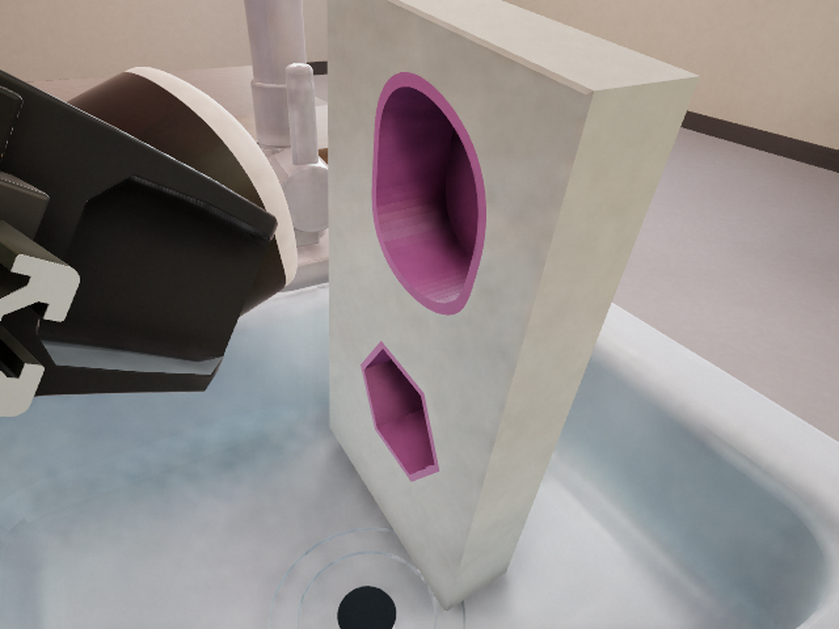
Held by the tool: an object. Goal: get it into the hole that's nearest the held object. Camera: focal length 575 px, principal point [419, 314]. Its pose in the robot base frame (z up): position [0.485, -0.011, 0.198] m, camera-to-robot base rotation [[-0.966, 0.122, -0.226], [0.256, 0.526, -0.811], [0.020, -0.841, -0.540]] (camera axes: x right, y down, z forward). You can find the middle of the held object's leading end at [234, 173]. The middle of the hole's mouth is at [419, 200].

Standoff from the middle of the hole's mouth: 37 mm
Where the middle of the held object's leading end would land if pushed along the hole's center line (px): [418, 143]

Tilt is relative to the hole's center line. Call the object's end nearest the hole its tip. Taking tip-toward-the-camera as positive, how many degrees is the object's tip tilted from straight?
-11 degrees

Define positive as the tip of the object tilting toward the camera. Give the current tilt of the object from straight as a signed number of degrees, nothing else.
-11

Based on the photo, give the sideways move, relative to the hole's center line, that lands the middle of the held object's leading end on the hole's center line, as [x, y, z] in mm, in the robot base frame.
[-0.3, 0.8, -11.7]

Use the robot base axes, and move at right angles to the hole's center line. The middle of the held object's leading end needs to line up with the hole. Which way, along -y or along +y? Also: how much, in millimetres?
+y, 1 mm

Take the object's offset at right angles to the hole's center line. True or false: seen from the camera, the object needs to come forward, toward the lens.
False

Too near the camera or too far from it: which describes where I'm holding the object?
Too near the camera.

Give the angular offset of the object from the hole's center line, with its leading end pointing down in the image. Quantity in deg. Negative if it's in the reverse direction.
-22

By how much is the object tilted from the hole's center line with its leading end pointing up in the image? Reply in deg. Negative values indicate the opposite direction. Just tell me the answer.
22

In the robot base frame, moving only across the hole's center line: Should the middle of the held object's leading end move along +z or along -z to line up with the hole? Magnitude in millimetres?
-z, 12 mm
